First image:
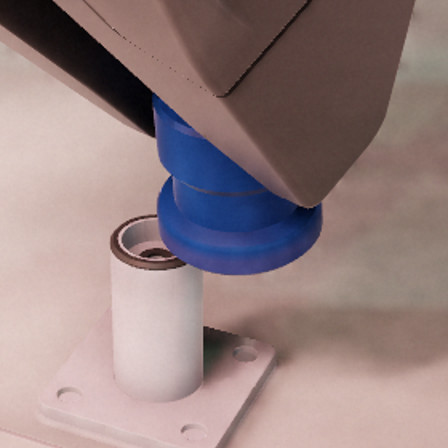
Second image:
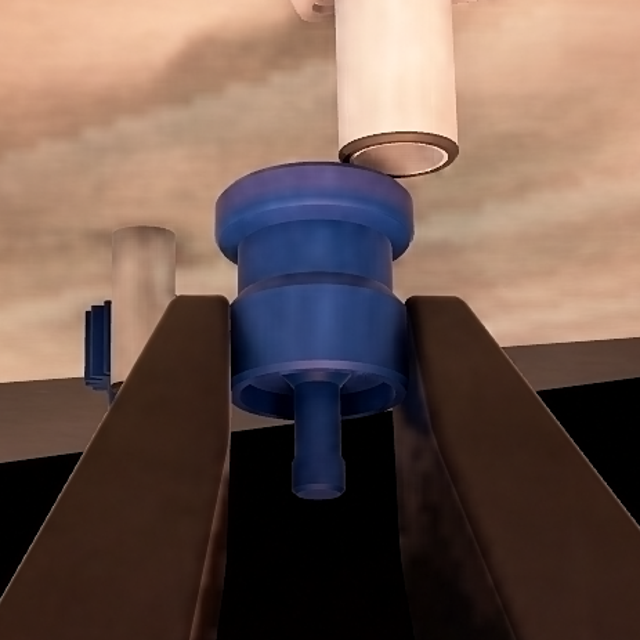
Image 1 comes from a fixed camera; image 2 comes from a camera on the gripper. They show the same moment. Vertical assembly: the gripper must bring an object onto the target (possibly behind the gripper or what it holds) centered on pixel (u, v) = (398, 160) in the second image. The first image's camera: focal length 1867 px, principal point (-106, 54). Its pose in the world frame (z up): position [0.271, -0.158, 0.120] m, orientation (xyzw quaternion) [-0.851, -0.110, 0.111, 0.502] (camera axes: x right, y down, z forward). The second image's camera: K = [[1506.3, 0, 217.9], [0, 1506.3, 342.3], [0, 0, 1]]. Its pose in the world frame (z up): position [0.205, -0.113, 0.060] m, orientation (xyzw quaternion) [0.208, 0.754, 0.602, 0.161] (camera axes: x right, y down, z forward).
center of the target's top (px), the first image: (156, 238)
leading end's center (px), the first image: (240, 225)
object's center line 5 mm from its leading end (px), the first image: (237, 181)
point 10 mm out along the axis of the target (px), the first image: (154, 143)
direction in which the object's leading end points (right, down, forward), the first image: [0.15, 0.83, 0.54]
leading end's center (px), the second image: (313, 202)
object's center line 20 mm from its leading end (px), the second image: (318, 468)
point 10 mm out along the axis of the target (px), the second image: (403, 298)
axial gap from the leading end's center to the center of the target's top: 2 mm
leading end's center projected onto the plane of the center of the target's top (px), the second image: (313, 182)
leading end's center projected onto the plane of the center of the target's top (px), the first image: (239, 240)
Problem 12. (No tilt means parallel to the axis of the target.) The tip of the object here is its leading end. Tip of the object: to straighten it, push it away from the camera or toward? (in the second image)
Toward
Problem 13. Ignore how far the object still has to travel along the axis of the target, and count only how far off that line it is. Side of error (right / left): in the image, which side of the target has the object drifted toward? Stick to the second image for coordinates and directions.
Left
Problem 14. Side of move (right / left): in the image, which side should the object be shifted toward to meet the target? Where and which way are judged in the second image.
Right
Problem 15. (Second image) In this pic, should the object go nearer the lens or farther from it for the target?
Nearer
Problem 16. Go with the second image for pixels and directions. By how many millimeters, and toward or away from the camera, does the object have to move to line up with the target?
4 mm toward the camera.
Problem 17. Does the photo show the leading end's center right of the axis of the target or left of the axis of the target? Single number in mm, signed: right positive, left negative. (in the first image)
7
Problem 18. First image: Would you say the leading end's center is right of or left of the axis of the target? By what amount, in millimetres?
right, 7 mm
